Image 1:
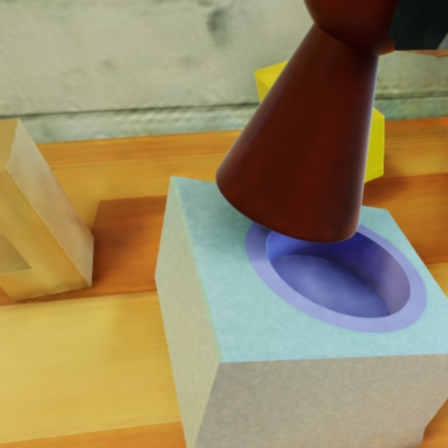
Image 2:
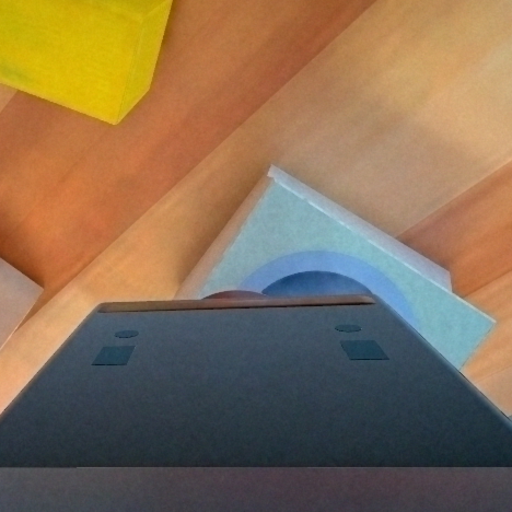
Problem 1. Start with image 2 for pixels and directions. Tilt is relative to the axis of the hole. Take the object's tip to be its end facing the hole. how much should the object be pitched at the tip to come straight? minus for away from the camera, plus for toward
+3°
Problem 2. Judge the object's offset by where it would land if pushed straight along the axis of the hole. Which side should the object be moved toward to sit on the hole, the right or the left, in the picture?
right
